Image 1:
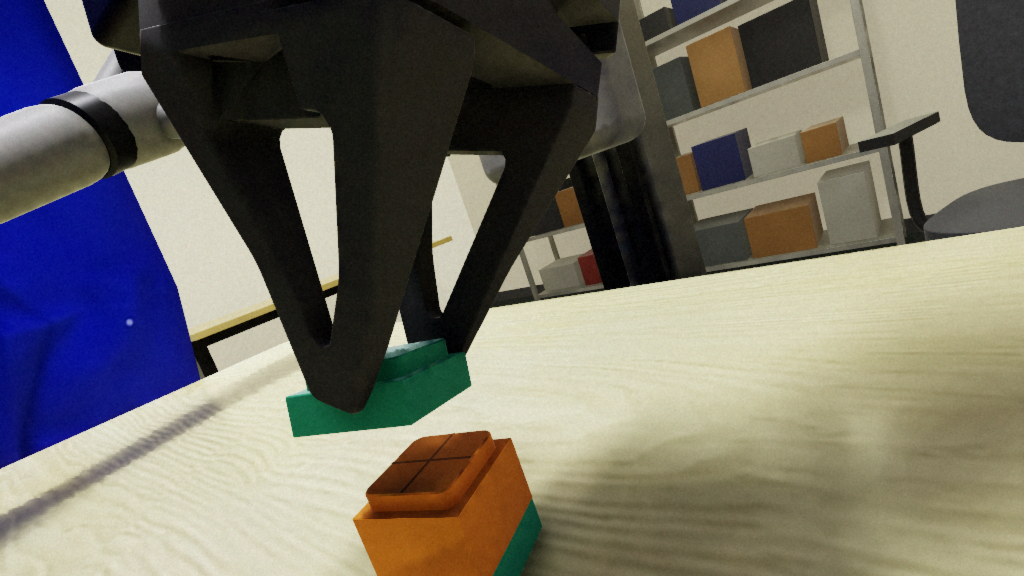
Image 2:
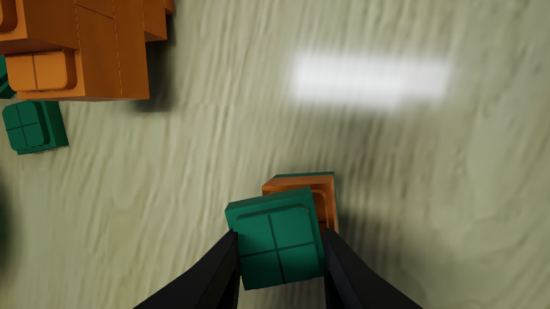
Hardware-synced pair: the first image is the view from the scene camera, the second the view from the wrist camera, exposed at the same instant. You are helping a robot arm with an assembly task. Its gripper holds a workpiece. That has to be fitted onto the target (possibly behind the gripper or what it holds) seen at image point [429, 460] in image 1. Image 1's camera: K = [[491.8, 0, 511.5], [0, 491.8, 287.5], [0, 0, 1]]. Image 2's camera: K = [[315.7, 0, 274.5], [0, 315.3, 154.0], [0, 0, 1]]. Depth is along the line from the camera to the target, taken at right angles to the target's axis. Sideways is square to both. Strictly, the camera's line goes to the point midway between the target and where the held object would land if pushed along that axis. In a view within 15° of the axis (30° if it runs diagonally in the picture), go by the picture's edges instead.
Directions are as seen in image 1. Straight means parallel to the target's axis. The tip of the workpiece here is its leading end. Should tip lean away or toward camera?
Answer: away
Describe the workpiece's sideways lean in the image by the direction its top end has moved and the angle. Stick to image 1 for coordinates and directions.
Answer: Right, 10°
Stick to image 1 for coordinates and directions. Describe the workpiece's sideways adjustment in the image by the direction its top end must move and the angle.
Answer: Left, 10°
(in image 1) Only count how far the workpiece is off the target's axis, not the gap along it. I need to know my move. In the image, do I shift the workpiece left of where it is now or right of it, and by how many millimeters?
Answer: Right of it, 4.5 mm
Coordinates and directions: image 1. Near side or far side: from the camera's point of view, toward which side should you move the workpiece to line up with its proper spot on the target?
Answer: Far side
